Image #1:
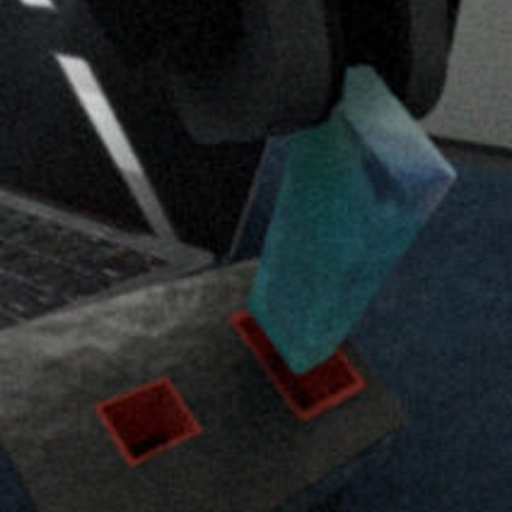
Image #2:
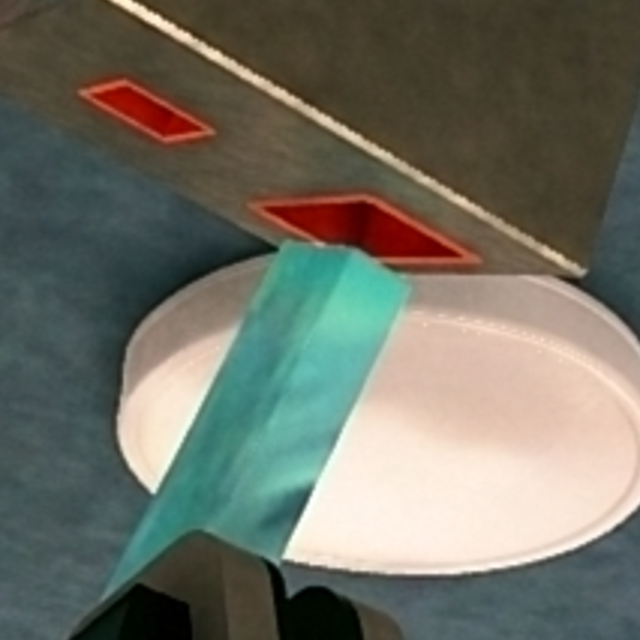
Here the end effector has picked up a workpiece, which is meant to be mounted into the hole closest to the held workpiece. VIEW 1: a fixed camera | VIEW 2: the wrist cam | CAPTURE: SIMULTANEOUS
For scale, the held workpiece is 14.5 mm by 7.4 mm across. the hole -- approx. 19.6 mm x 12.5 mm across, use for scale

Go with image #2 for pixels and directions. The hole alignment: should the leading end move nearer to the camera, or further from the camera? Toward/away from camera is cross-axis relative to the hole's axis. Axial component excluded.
Further

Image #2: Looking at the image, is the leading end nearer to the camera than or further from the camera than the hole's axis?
Nearer

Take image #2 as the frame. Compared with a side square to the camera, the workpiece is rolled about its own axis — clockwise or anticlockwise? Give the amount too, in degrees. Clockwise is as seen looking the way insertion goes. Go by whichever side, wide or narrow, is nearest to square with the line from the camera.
28° clockwise

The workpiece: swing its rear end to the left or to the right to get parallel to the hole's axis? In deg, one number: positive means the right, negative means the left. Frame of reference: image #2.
6

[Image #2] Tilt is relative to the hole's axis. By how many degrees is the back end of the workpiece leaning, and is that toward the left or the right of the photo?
6°, toward the left.

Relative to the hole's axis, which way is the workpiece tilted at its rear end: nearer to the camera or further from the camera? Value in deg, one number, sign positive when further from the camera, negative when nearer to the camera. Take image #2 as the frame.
3

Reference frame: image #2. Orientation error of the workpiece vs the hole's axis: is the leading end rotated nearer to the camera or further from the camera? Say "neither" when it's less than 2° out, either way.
Nearer

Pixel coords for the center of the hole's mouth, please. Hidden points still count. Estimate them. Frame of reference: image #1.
[298, 351]

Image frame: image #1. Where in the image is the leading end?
[289, 332]

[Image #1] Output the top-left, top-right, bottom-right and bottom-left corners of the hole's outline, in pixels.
[236, 321], [296, 299], [358, 381], [301, 412]

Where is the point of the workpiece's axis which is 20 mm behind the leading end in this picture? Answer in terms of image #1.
[321, 263]

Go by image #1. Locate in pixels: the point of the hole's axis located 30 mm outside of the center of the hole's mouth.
[355, 225]

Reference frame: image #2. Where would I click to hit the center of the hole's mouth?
[358, 231]

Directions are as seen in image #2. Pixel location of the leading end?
[346, 260]

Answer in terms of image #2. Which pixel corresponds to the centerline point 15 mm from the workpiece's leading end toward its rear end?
[277, 401]

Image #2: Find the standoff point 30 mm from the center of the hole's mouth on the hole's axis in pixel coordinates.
[251, 527]

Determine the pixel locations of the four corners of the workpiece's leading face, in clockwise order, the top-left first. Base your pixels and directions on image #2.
[283, 237], [354, 245], [415, 284], [339, 273]

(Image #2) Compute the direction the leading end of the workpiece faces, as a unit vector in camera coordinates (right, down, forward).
[0.46, -0.84, 0.28]

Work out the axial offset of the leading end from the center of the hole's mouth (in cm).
0.4

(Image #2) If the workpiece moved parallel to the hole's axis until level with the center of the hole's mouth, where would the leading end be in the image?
[359, 224]

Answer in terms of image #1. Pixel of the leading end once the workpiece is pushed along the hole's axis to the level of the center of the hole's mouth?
[284, 345]

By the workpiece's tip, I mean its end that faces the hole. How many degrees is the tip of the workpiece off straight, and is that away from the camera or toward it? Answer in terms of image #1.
6°, away from the camera

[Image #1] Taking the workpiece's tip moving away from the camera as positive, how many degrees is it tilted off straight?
6°
